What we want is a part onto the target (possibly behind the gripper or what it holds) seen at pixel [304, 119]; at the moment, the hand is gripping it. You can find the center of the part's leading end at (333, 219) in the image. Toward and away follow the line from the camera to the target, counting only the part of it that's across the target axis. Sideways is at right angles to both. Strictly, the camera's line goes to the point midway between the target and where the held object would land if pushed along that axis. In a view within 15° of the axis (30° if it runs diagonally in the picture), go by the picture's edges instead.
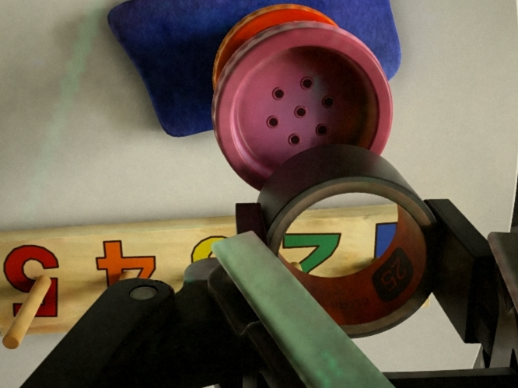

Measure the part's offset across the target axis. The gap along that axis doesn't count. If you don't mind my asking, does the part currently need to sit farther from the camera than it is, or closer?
closer
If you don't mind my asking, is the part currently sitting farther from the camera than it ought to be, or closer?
farther
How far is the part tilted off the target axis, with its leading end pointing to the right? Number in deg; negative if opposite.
-0.5
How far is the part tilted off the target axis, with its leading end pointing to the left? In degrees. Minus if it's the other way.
+0.5
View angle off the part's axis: 26.2°
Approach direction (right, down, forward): [-0.03, -0.36, 0.93]
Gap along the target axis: 2.6 mm
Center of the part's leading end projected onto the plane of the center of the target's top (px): (331, 215)
